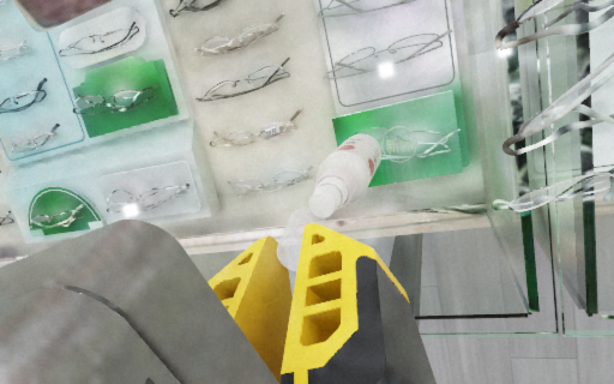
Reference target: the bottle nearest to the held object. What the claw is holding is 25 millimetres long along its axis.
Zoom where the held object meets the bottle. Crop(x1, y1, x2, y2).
crop(260, 160, 380, 280)
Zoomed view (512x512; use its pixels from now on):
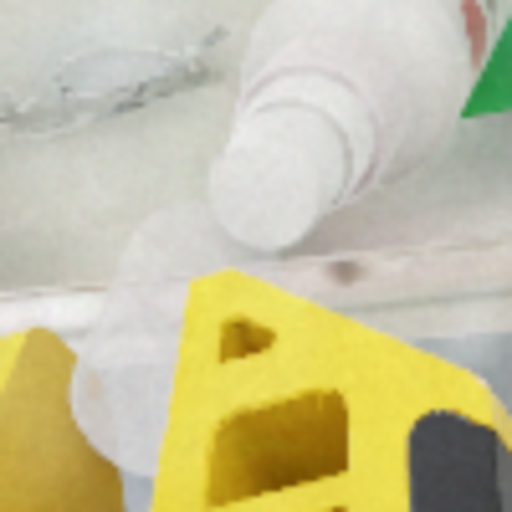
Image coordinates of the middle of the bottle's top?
(262, 196)
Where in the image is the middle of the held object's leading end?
(203, 273)
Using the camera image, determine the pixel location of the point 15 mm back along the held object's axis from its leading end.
(174, 352)
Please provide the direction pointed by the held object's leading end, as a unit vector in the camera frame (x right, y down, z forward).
[0.18, -0.42, 0.89]
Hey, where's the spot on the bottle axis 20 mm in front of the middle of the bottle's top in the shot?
(208, 267)
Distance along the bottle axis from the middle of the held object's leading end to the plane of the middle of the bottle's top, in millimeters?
8.0 mm
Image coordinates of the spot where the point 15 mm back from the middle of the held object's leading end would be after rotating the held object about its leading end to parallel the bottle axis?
(157, 332)
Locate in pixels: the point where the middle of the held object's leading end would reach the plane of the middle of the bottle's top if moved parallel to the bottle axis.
(224, 245)
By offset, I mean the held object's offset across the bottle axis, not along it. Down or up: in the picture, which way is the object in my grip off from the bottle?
down
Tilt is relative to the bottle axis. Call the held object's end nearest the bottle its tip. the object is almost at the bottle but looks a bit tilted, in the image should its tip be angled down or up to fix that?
its tip should be angled down.
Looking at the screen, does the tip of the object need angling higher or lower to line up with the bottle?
Lower
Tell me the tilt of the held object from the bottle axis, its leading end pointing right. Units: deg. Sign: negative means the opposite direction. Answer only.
-6
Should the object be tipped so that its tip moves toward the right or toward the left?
Its tip should move toward the right.
